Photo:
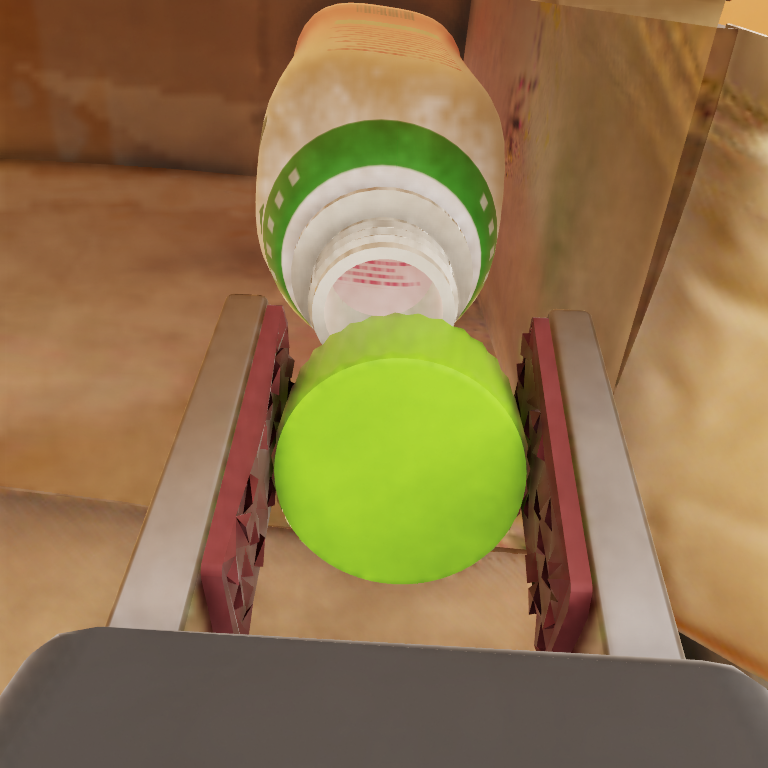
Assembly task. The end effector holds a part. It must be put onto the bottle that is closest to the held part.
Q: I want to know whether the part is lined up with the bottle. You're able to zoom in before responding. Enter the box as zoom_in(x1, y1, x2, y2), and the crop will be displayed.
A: zoom_in(200, 160, 650, 610)
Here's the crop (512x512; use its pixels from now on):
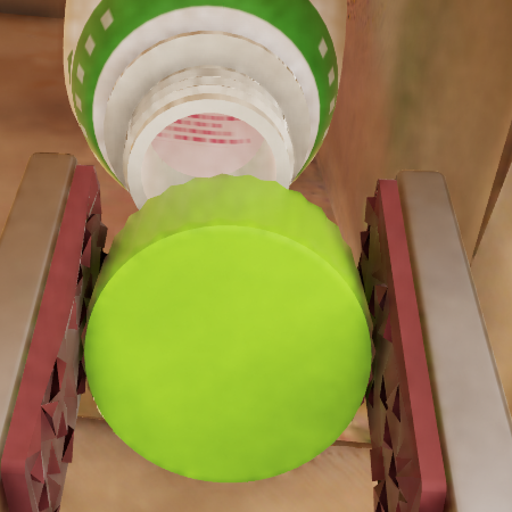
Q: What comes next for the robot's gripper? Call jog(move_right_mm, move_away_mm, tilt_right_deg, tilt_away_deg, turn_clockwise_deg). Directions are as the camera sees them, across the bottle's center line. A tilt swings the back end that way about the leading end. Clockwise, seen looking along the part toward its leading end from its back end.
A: jog(-1.8, -0.2, 3, 12, 0)
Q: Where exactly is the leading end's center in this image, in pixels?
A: [229, 300]
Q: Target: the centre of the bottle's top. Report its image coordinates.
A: [209, 175]
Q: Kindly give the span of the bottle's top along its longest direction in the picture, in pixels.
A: 164
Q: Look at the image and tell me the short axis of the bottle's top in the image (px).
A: 144
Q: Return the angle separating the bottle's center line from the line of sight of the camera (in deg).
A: 27.3
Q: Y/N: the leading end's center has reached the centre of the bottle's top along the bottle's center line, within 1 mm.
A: no
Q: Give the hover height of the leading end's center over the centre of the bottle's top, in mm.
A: 32.5
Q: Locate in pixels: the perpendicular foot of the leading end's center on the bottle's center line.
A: [214, 299]
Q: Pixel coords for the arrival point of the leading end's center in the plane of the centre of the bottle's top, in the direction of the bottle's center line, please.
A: [220, 176]
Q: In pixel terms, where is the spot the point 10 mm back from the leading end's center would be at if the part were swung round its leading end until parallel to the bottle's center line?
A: [232, 352]
